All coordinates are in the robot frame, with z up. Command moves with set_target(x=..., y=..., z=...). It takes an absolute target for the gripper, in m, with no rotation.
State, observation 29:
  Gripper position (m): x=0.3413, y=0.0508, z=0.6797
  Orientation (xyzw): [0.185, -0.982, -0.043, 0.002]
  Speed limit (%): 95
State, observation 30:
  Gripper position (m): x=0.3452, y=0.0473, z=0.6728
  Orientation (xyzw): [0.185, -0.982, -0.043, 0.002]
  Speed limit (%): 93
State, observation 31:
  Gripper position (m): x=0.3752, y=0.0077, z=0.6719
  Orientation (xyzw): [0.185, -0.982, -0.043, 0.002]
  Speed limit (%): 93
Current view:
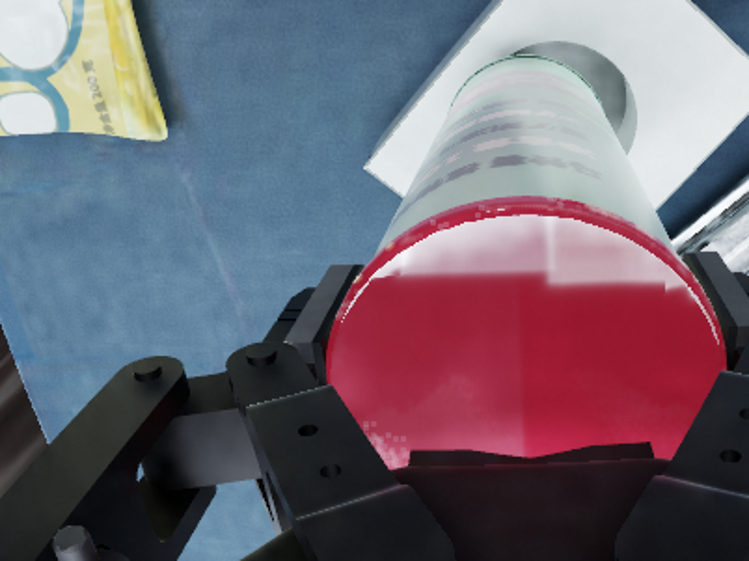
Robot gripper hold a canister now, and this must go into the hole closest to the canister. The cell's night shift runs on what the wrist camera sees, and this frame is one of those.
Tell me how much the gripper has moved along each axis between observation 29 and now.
x=0.0339, y=-0.0431, z=-0.0078

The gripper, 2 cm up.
set_target(x=0.3752, y=0.0077, z=0.6919)
